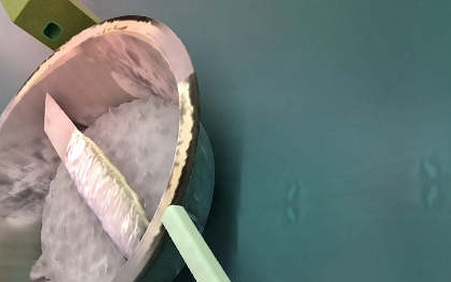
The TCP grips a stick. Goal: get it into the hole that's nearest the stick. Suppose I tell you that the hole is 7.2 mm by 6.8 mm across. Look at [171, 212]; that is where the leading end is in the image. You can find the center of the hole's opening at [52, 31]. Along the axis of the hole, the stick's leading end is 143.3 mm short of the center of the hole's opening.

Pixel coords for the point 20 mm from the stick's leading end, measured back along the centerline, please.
[203, 261]

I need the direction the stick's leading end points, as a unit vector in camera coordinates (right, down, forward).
[-0.48, -0.64, 0.61]

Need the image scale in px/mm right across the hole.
2.1

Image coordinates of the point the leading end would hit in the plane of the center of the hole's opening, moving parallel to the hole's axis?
[44, 20]

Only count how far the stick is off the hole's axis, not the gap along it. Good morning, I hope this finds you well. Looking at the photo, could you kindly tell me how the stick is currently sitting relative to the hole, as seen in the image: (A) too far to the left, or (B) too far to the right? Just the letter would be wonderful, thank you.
A

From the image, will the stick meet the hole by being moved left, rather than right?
No

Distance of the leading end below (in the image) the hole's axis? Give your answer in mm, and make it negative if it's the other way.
-5.7

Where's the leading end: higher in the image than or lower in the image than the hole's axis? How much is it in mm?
Higher, 5.7 mm

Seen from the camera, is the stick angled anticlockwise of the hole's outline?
Yes

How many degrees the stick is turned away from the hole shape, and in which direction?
16° counterclockwise
